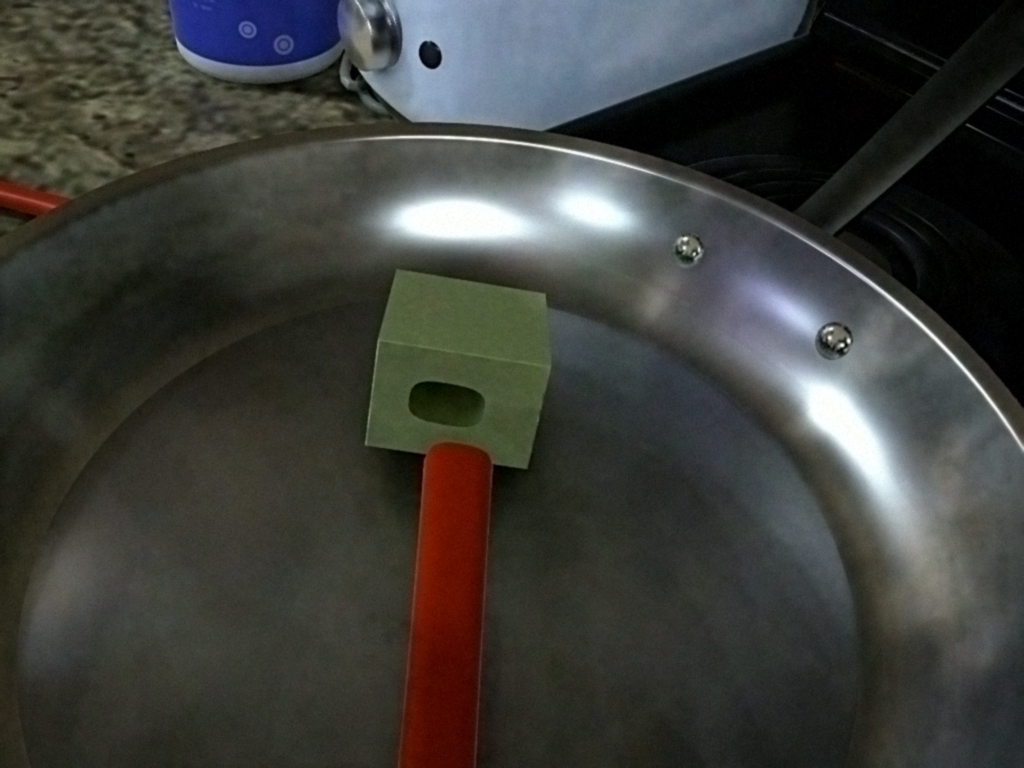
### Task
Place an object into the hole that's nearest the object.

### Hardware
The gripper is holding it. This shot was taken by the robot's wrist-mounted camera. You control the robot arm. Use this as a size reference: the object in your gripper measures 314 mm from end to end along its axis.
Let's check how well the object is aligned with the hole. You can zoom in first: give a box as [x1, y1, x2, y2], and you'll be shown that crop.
[260, 280, 600, 620]
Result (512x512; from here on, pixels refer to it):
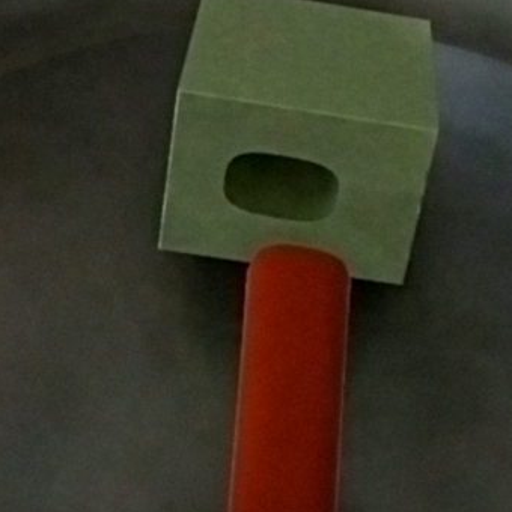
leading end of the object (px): (300, 253)
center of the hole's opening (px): (281, 187)
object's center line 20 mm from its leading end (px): (293, 347)
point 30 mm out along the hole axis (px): (270, 283)
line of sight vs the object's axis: 45.1°
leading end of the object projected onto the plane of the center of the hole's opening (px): (307, 164)
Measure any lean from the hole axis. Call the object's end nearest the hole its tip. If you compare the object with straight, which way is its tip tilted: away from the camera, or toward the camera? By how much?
Toward the camera, 10.7 degrees
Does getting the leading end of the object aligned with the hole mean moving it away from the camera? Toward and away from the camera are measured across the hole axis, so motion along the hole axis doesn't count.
yes
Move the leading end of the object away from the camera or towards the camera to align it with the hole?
away
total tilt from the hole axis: 10.7°
